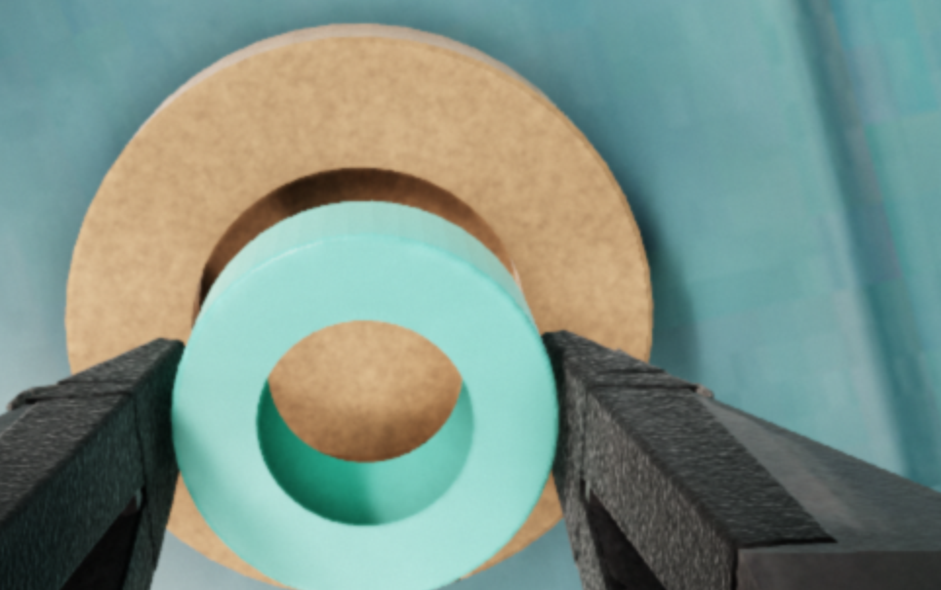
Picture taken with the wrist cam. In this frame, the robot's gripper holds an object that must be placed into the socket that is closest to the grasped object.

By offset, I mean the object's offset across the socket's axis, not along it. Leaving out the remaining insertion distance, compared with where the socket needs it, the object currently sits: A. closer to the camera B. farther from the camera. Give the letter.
A
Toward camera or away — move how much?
2.3 mm away from the camera.
